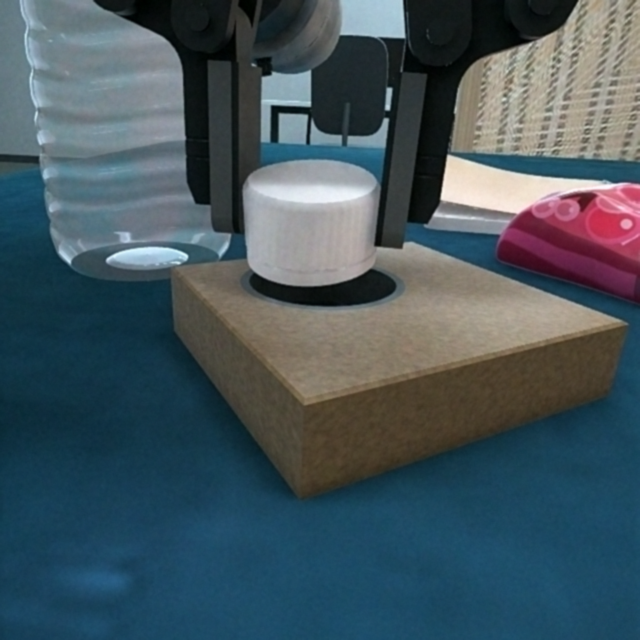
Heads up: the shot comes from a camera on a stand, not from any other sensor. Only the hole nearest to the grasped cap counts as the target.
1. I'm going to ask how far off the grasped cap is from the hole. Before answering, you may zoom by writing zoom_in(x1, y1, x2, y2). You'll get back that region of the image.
zoom_in(190, 120, 460, 390)
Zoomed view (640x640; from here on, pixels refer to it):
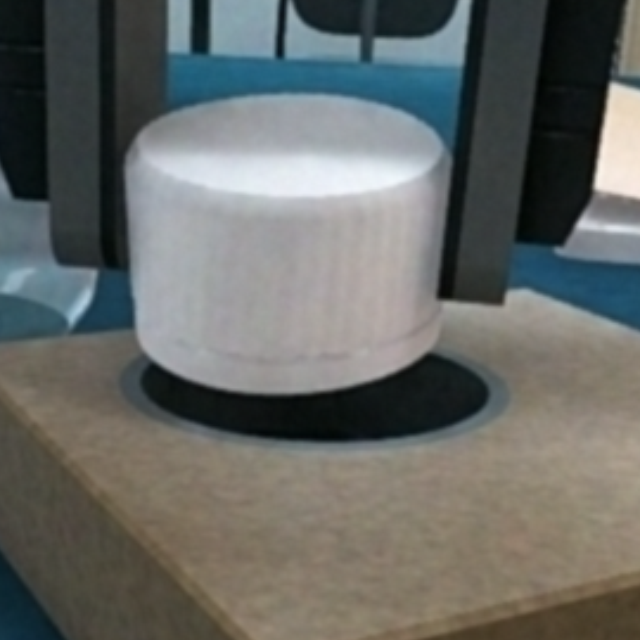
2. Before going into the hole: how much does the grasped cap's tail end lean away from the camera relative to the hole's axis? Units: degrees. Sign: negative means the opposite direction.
-11
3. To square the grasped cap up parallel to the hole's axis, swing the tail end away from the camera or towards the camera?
away
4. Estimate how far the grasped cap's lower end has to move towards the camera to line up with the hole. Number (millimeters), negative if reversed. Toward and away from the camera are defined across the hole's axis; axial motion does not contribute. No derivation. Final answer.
1
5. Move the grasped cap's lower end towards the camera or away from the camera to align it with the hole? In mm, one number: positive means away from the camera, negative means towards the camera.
-1
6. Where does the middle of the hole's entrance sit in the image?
(315, 381)
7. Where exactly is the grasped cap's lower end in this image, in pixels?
(287, 325)
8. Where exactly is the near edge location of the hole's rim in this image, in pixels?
(314, 443)
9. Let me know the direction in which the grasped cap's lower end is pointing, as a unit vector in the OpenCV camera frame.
[-0.03, 0.83, 0.55]
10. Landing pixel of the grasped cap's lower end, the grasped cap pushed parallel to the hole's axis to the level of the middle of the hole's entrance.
(285, 378)
